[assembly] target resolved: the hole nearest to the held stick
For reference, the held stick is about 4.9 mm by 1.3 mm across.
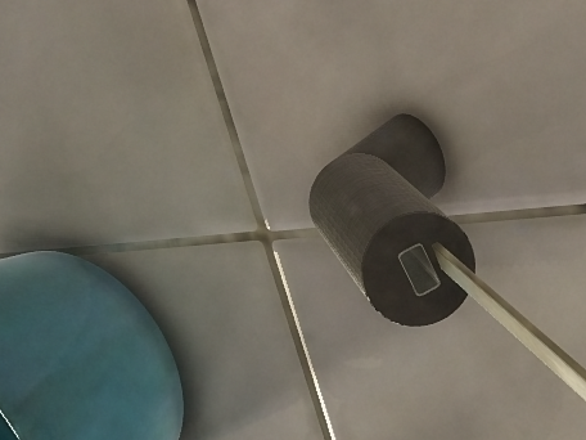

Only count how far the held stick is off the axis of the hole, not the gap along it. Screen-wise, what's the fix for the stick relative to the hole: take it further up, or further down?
Take it further down on the screen.
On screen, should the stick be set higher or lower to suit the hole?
lower
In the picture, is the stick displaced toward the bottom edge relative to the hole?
No
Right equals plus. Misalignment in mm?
3.2 mm
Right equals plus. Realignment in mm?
-3.2 mm
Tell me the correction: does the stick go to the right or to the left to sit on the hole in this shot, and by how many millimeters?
To the left, 3.2 millimeters
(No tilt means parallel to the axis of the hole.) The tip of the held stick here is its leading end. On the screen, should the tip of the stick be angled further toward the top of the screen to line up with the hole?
No
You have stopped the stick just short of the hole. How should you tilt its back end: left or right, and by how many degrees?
Left, 4°
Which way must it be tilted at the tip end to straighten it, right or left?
right
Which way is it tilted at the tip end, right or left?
left
